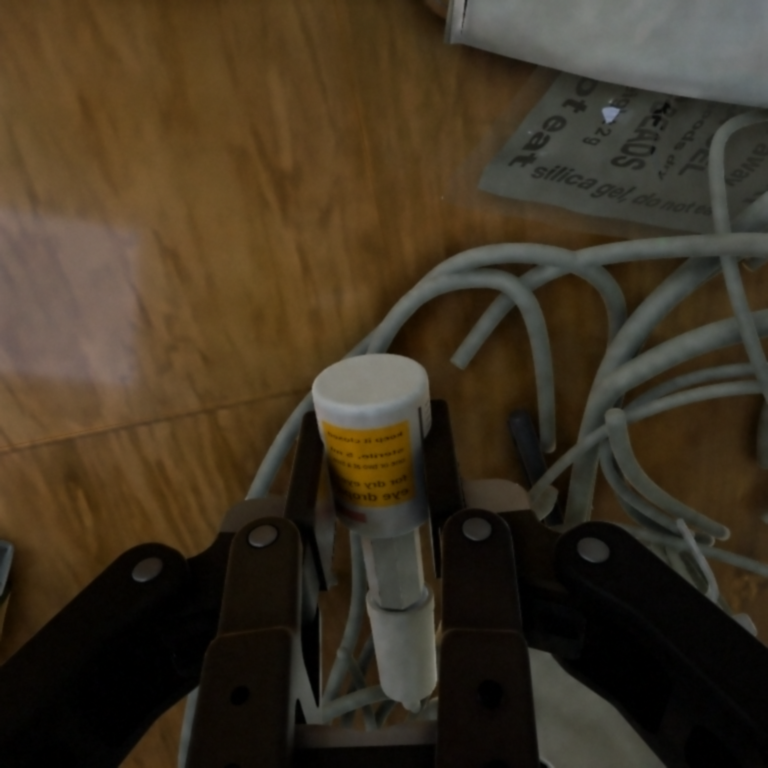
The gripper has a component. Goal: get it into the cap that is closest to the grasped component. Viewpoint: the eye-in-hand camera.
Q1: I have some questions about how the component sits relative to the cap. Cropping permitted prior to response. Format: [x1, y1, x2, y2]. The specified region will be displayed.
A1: [270, 458, 580, 768]
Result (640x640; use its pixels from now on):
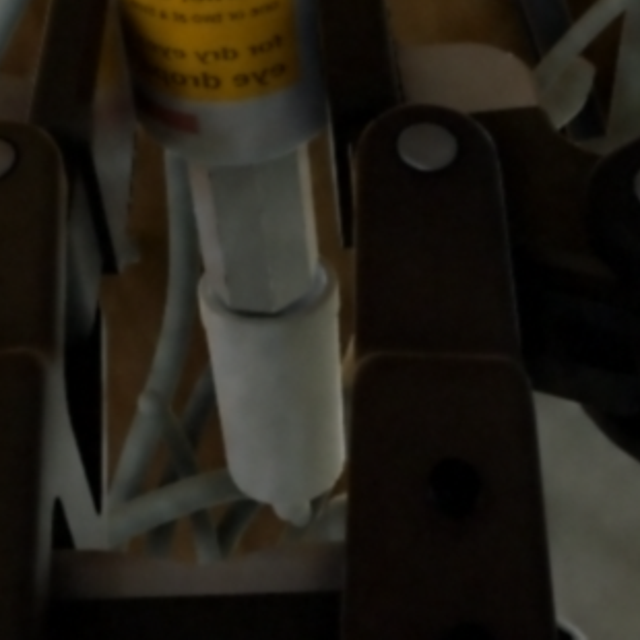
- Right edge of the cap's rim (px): (326, 275)
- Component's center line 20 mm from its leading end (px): (247, 152)
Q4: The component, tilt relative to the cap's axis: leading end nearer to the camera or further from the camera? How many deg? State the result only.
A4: Further, 15 deg
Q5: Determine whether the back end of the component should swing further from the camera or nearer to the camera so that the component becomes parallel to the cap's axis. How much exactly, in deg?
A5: Further, 15 deg
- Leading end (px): (262, 267)
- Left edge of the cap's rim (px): (208, 288)
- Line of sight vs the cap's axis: 56 deg
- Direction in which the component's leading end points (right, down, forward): [0.10, 0.87, 0.47]
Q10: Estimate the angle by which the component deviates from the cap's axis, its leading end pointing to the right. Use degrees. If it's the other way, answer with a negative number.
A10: 1
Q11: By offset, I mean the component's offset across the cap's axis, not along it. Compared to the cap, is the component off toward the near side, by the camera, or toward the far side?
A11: Toward the near side, 7.8 mm.
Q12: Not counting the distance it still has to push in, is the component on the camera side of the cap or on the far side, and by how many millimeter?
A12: On the camera side, 7.8 mm.
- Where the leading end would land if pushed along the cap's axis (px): (267, 316)
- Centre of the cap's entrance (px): (267, 281)
